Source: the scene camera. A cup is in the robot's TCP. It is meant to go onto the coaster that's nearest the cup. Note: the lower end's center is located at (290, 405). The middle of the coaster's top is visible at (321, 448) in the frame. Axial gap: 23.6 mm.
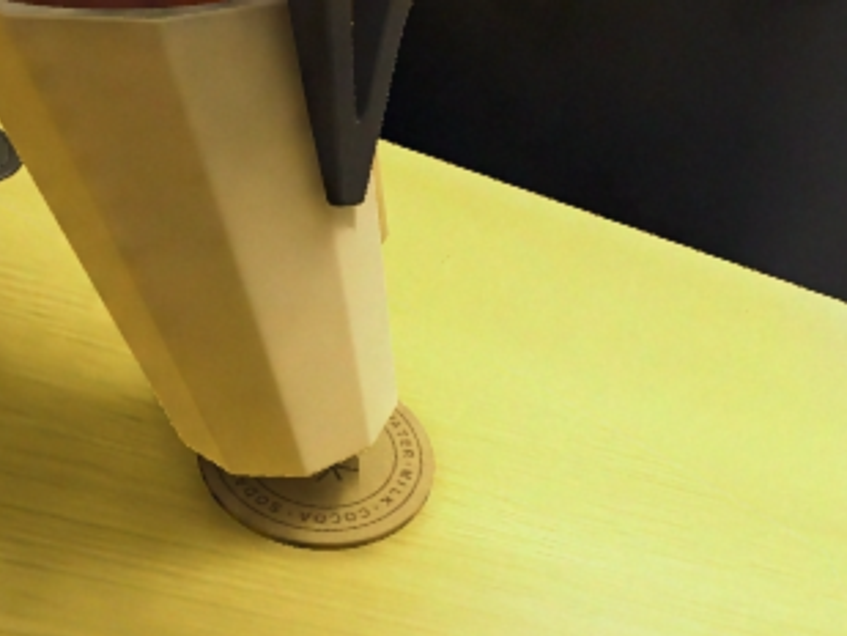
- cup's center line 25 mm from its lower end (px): (269, 338)
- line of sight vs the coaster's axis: 45°
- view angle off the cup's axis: 56°
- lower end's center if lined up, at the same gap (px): (319, 402)
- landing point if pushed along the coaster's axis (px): (295, 451)

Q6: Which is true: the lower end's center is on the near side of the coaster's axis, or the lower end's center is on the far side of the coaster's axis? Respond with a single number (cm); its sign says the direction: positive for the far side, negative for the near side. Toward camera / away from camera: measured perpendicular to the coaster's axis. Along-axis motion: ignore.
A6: -0.23

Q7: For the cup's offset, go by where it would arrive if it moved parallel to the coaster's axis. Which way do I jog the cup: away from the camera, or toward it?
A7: away

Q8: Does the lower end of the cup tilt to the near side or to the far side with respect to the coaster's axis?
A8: near side

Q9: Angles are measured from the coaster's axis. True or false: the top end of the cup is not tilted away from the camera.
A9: False

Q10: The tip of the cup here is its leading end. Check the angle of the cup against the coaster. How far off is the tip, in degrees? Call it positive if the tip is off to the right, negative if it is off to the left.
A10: +10°
